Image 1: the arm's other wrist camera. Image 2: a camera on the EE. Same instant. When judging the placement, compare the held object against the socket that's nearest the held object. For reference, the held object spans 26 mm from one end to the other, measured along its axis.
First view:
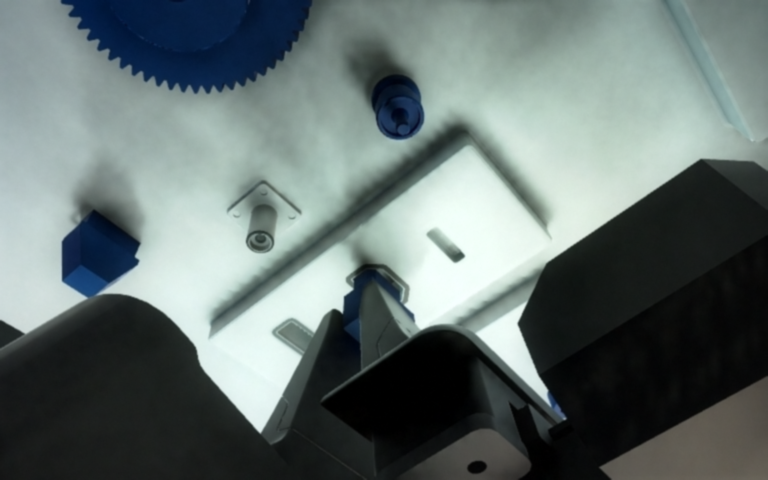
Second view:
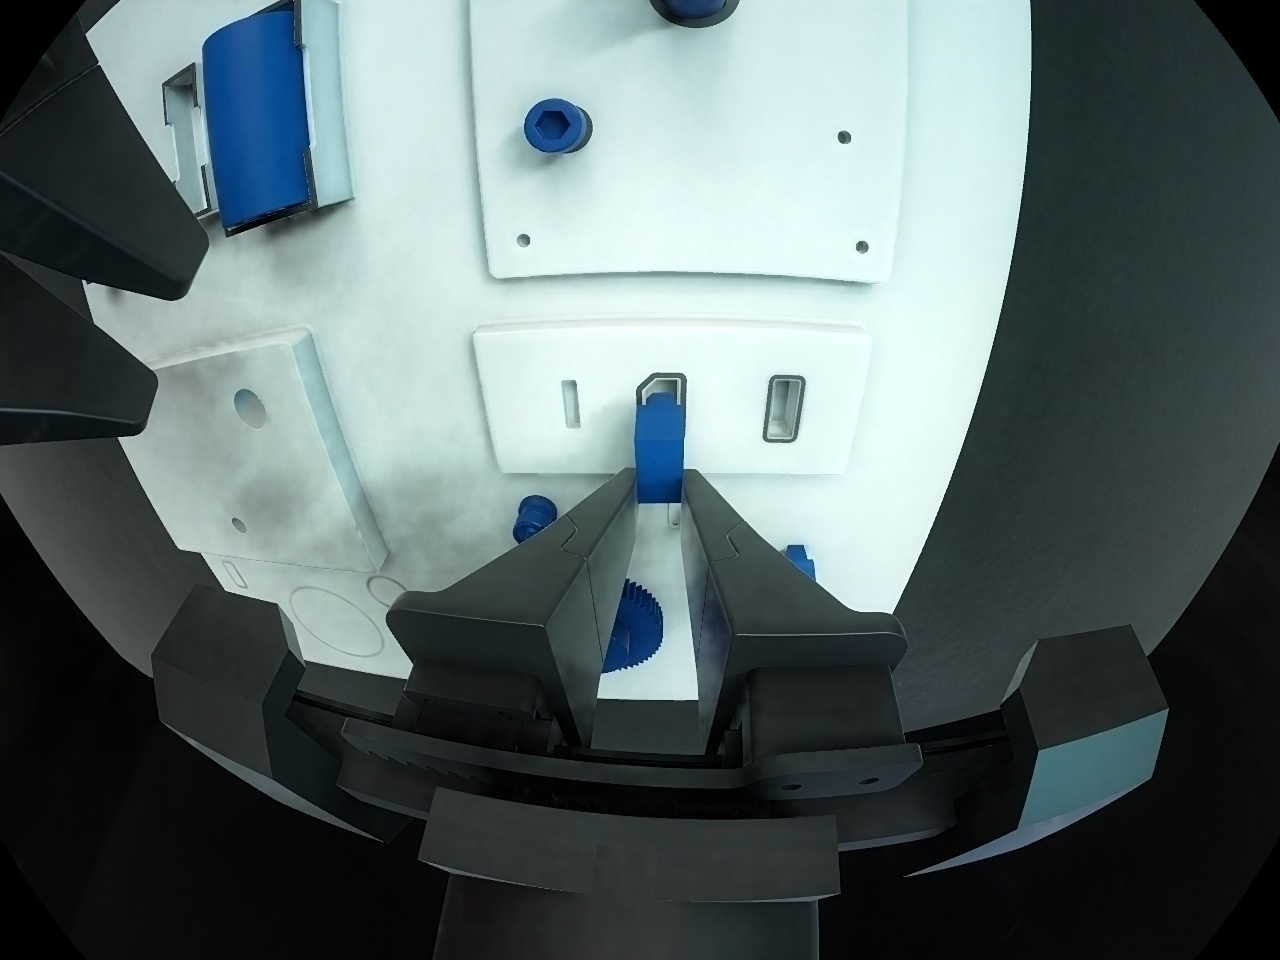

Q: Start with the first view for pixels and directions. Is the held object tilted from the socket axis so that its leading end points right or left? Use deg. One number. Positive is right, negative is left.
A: 3
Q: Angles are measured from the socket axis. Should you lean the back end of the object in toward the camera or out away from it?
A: away
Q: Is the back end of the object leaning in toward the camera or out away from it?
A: toward
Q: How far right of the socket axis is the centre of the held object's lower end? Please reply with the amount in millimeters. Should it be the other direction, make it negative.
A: -0.8
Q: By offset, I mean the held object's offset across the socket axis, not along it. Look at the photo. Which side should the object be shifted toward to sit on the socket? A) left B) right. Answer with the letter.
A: B
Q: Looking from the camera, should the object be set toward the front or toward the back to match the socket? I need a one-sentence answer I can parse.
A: It should be set toward the back.
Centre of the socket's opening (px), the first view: [381, 287]
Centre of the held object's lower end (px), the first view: [378, 286]
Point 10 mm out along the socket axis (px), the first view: [383, 306]
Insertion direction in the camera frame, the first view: [-0.07, -0.58, 0.81]
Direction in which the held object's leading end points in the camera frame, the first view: [-0.02, -0.53, 0.85]
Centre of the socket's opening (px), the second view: [661, 408]
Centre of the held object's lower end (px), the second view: [660, 416]
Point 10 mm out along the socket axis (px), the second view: [661, 425]
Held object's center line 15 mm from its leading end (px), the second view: [660, 446]
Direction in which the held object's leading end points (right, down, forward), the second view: [0.03, -0.65, 0.76]
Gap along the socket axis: 1.8 mm
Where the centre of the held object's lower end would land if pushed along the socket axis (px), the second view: [660, 413]
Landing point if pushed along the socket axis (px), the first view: [378, 283]
